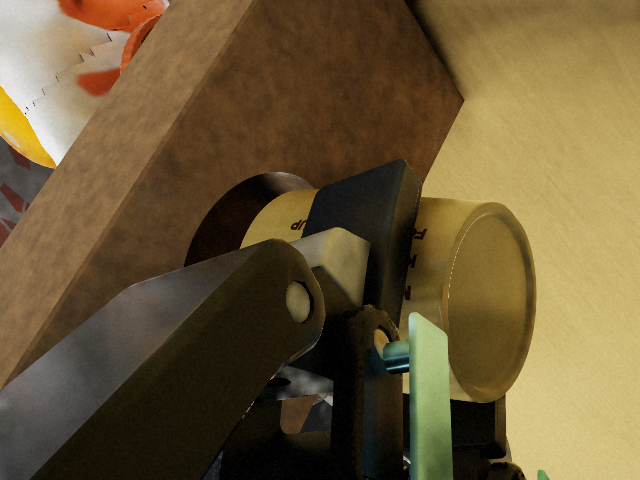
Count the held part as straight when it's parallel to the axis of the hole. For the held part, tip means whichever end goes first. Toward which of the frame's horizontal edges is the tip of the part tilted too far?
Toward the bottom edge

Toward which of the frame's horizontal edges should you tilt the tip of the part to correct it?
Toward the top edge

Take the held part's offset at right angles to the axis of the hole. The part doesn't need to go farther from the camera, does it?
No, it doesn't.

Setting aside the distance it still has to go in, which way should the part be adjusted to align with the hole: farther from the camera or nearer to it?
Nearer
